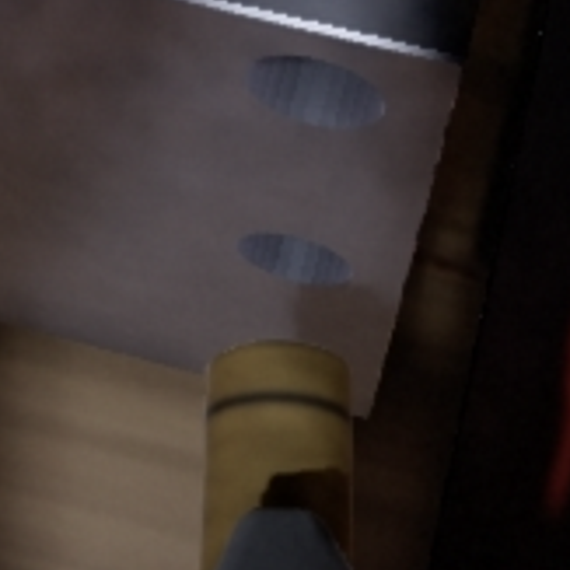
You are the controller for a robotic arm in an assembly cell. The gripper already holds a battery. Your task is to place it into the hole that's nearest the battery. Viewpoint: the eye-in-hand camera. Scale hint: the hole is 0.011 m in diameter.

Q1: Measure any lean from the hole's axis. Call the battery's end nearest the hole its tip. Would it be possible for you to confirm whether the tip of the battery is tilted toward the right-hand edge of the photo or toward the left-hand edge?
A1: It is tilted toward the left-hand edge.

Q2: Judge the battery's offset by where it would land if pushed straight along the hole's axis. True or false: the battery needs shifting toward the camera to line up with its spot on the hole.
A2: True

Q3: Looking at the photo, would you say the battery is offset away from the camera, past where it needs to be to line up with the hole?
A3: Yes

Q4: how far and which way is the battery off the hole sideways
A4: 2 mm right

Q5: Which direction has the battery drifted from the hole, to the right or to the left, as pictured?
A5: It has drifted to the right.

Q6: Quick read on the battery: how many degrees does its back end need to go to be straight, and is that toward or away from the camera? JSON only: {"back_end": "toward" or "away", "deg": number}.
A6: {"back_end": "away", "deg": 5}
